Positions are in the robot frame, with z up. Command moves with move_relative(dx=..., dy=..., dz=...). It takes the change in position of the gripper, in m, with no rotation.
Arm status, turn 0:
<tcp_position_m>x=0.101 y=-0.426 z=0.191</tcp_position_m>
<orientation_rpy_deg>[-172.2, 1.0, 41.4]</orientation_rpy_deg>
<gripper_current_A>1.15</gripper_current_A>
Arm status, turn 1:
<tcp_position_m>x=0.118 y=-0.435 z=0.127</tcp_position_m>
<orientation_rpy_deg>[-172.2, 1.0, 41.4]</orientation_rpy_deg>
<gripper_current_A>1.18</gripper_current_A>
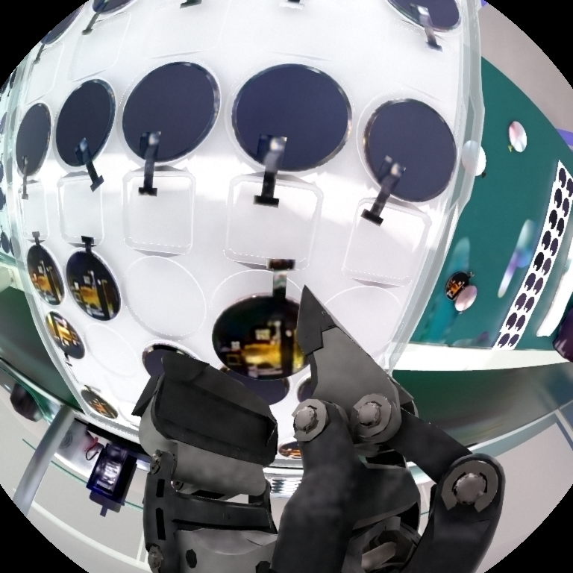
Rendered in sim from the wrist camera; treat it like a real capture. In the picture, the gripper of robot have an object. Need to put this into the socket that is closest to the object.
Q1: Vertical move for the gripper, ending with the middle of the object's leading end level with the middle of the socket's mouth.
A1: move_relative(dx=0.000, dy=0.000, dz=-0.016)

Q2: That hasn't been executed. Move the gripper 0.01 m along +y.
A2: move_relative(dx=0.000, dy=0.010, dz=0.000)

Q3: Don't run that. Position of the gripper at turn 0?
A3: x=0.101 y=-0.426 z=0.191

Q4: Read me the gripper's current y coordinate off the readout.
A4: -0.435
